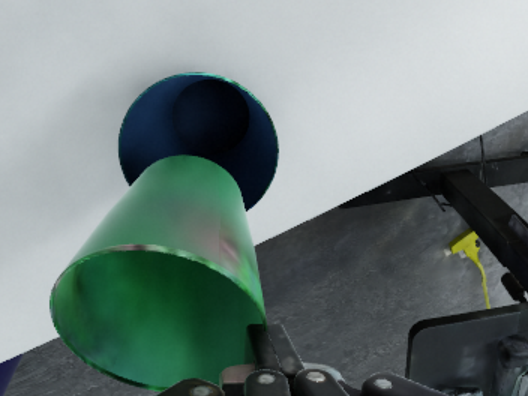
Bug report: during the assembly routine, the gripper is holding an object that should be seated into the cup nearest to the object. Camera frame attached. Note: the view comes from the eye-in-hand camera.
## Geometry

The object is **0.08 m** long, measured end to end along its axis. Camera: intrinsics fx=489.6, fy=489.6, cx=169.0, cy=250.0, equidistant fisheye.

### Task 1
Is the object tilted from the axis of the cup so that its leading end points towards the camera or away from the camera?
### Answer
towards
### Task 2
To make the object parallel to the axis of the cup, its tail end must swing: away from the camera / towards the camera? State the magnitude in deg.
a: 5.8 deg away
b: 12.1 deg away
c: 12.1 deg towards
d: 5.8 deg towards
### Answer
c
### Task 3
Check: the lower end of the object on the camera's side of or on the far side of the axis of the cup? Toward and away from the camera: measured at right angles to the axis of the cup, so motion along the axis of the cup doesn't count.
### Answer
far side
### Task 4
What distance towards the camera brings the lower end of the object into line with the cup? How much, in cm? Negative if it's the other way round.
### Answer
+2.01
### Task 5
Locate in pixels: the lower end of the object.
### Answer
[187, 202]
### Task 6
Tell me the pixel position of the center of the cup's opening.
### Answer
[197, 152]
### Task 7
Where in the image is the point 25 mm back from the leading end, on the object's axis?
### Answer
[180, 235]
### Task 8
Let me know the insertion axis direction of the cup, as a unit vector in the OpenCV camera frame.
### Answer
[0.15, -0.48, 0.87]
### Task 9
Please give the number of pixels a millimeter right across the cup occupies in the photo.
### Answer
2.1
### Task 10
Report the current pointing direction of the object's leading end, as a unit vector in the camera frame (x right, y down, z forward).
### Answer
[0.16, -0.65, 0.74]
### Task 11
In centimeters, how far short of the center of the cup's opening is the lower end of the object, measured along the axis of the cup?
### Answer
1.50 cm
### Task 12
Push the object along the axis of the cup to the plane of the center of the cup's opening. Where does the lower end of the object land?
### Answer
[191, 190]
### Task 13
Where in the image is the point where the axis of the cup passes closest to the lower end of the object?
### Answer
[194, 162]
